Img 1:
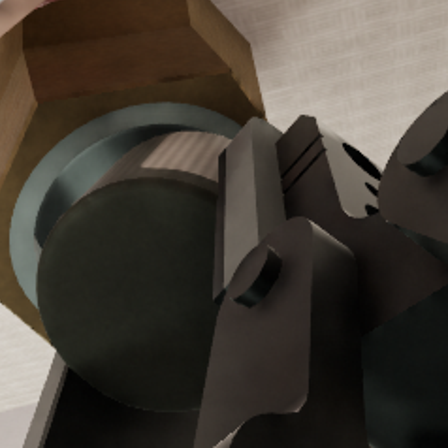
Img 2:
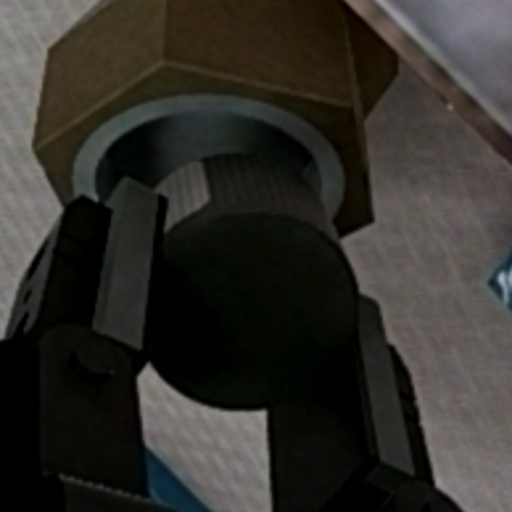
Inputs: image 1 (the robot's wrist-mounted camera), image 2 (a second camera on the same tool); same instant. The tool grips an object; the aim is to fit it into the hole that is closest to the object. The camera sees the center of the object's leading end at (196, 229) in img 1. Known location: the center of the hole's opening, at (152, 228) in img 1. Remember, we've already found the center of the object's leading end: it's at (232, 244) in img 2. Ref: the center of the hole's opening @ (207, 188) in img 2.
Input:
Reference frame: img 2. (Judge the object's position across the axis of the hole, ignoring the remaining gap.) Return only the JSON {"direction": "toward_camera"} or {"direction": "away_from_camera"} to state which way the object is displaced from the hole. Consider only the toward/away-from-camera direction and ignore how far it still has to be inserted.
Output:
{"direction": "away_from_camera"}
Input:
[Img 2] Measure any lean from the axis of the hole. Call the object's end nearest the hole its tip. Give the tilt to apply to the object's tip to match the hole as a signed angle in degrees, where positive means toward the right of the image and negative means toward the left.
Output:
+5°
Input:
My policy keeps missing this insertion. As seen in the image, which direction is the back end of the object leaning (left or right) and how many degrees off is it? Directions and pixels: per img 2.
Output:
Right, 5 degrees
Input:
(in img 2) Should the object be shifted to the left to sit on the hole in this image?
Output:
Yes
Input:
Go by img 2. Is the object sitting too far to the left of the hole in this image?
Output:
No
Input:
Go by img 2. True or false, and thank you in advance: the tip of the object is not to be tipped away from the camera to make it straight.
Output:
True
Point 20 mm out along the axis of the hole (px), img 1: (186, 305)
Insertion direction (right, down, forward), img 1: [-0.36, -0.38, 0.85]
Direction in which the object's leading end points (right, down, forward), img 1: [0.10, -0.23, 0.97]
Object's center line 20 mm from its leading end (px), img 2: (246, 306)
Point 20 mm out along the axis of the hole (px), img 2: (205, 297)
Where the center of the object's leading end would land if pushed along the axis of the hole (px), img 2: (232, 206)
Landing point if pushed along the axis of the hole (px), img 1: (183, 205)
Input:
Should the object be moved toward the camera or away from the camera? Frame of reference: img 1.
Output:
away from the camera
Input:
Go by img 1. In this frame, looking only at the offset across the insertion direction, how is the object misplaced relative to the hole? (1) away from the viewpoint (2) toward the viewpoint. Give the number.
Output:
2
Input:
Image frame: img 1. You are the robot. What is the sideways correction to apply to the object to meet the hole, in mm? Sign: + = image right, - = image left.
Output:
-5.7 mm
